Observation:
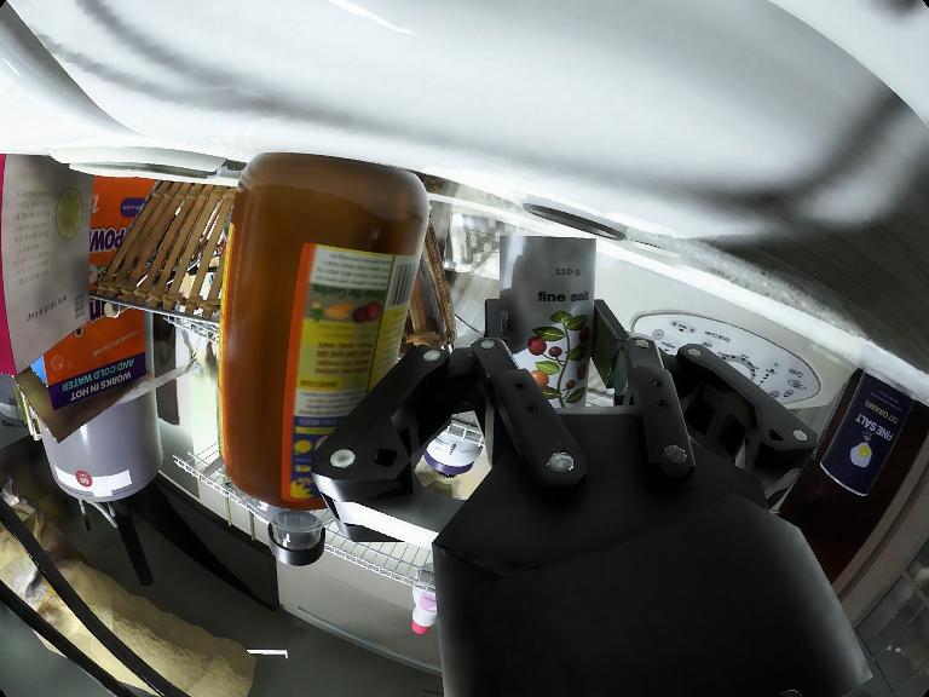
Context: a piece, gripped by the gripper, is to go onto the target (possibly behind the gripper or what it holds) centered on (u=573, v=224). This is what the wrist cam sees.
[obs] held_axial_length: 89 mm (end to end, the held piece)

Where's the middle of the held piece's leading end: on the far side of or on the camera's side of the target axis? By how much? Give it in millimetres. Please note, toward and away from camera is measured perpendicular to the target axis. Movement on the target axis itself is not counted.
Hard to tell from this view: probably between 4.0 mm to the far side and 28.0 mm to the far side. I'd look again from closer, or from another side.
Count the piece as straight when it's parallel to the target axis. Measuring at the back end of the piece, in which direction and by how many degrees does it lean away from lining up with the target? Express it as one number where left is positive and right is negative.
-16°
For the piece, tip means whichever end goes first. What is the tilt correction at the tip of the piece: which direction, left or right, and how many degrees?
Right, 16°
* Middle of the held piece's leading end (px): [548, 236]
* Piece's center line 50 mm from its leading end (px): [544, 352]
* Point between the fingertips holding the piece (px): [544, 317]
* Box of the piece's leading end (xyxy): [499, 235, 596, 238]
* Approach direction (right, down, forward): [0.26, -0.92, -0.30]
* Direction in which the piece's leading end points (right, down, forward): [-0.01, -0.96, -0.28]
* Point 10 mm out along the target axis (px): [565, 249]
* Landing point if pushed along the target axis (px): [552, 220]
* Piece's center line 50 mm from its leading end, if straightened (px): [513, 347]
